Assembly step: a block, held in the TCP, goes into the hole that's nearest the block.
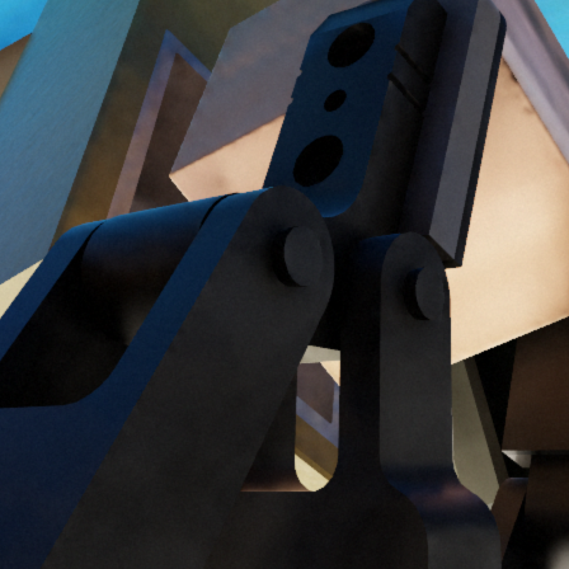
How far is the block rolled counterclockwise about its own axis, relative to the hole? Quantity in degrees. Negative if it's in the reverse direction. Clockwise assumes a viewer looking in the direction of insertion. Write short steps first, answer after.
Across its leading end, its midline runs from (201, 93) to (364, 306)
Matched to the hole, that would run from (198, 104) to (365, 293)
So it's rolled about 8° clockwise
Answer: -8
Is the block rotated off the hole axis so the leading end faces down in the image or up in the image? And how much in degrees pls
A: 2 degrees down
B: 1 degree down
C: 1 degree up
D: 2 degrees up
D
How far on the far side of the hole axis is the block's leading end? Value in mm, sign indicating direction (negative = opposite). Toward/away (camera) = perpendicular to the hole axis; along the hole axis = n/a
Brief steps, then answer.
Leading end at (287, 205), hole at (251, 231)
Gap along the axis ≈ 12.7 mm
Pushed straight in, it lands at (229, 237)
Its miss has a component of 21.5 px toward the camera
Scale that way ≈ 3.02 px/mm
Offset = 21.5 / 3.02 = 7.1 mm
Answer: -7.1
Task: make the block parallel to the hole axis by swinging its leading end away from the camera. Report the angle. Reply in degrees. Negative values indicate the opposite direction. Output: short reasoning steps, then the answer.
Leading end at (287, 205)
30 mm back along its center line: (444, 128)
If it were straight, that would be at (436, 123)
The difference has a component of 5.2 px away from the camera
At about 2.14 px/mm, that's 5.2 / 2.14 = 2.4 mm
Its back end leans asin(2.4 / 30) = 5° that way, so its leading end points toward the camera
Answer: +5
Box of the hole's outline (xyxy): [118, 51, 345, 425]
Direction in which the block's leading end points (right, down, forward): [-0.84, 0.42, 0.33]
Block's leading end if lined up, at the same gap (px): (307, 200)
